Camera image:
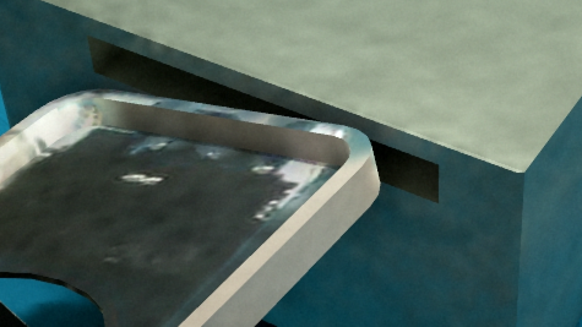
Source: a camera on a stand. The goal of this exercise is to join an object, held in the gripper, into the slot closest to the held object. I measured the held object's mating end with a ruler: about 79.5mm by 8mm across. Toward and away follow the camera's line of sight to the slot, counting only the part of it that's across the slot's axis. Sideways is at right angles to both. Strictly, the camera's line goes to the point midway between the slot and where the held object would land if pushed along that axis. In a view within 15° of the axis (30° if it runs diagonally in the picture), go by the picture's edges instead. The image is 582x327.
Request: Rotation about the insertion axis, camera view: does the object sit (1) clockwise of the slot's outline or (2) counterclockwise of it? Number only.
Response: 2
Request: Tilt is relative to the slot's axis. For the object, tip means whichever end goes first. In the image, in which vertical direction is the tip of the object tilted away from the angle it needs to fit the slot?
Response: Down
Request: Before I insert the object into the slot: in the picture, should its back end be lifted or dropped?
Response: Dropped
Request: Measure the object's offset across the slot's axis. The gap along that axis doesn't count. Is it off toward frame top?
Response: Yes
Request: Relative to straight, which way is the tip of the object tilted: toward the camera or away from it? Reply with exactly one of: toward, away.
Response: away
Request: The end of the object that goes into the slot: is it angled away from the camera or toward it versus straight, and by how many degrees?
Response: Away from the camera, 2°
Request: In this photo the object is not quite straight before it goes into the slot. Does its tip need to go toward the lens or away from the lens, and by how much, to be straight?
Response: Toward the lens, 2°
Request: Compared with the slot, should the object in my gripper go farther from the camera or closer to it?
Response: It should go closer to the camera.
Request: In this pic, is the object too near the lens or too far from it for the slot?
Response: Too far
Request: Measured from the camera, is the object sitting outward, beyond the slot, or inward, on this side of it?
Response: Outward
